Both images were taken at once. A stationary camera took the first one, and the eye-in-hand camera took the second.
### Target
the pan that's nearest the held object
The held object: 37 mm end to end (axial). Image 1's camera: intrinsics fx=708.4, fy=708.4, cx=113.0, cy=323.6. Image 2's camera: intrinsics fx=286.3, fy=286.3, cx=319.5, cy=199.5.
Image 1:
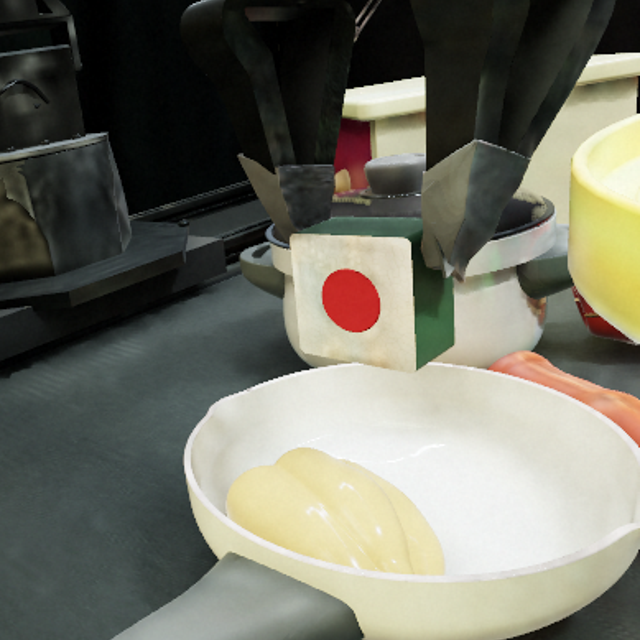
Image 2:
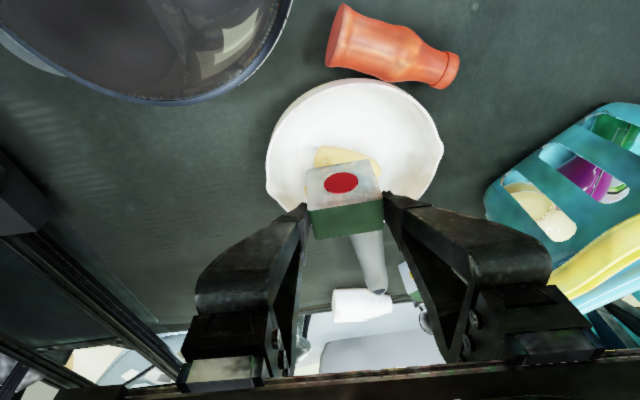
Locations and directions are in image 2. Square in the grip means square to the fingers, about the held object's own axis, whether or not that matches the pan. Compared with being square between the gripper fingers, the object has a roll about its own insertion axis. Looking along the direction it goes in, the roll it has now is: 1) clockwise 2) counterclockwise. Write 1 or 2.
2
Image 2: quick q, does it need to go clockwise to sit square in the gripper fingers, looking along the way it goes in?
yes
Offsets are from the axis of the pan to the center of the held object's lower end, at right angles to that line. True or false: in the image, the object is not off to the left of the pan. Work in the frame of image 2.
False
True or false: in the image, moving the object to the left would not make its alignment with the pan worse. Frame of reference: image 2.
False
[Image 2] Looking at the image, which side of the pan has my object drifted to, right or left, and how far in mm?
Left, 9.3 mm
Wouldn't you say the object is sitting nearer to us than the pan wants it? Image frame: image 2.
Yes
